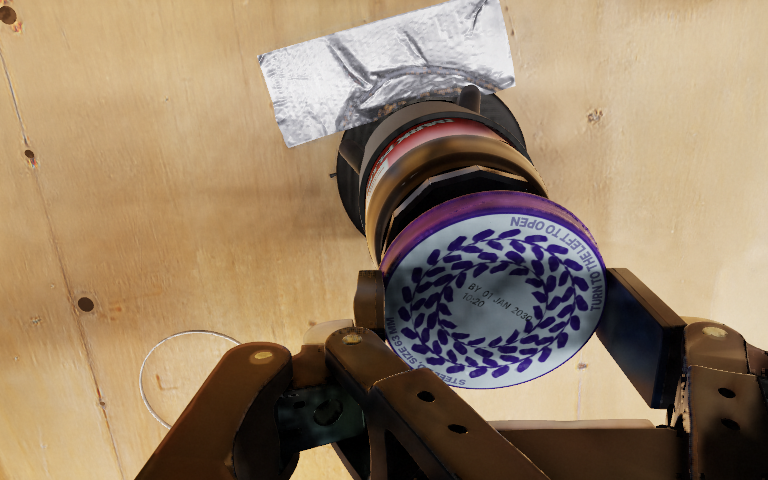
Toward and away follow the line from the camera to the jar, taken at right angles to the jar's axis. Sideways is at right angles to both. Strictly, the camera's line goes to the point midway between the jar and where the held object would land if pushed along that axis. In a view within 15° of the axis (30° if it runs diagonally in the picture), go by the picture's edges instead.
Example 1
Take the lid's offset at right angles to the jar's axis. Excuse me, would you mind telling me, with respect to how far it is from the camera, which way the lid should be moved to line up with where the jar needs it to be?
Nearer the camera
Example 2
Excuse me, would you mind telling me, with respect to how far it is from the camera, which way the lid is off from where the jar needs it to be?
Too far from the camera
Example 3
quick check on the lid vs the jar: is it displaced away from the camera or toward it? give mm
away from the camera, 2 mm
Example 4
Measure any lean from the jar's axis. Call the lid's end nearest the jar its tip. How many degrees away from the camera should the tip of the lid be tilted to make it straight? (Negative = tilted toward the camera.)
12°
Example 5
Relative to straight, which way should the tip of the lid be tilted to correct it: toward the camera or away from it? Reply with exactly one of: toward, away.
away
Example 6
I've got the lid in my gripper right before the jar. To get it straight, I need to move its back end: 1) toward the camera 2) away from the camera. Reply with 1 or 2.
1
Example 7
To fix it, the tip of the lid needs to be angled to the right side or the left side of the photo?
It needs to be angled to the left side.
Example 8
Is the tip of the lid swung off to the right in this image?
Yes.
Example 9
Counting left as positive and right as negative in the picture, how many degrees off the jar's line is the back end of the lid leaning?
5°
